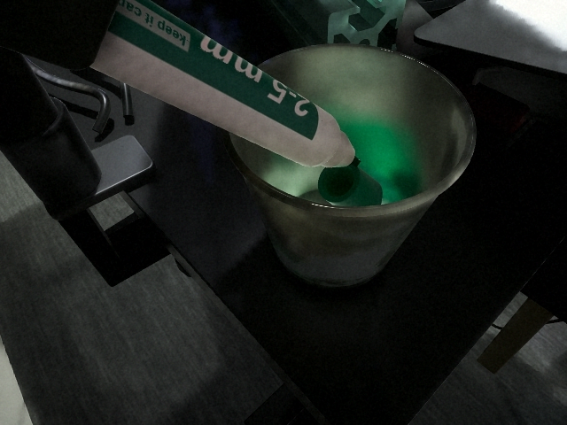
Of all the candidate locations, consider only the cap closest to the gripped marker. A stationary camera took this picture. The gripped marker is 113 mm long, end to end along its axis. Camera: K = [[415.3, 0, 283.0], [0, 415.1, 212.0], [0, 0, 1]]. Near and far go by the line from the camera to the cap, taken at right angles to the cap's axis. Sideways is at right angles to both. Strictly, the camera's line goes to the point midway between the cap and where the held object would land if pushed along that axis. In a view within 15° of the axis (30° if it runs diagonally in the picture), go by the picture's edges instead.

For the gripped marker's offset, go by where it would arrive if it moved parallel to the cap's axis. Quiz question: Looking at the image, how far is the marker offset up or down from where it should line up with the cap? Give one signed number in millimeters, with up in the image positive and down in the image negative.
+9 mm
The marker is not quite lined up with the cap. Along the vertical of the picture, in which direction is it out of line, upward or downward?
Upward
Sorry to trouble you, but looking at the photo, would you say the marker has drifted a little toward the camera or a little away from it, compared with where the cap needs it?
toward
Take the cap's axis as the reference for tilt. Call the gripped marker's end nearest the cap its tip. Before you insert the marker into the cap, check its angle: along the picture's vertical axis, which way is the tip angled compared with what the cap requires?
Up
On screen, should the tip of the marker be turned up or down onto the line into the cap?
down
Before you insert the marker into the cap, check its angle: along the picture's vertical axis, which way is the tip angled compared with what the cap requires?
Up
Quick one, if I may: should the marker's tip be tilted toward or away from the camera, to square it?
Away
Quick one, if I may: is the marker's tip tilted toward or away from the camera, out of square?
Toward
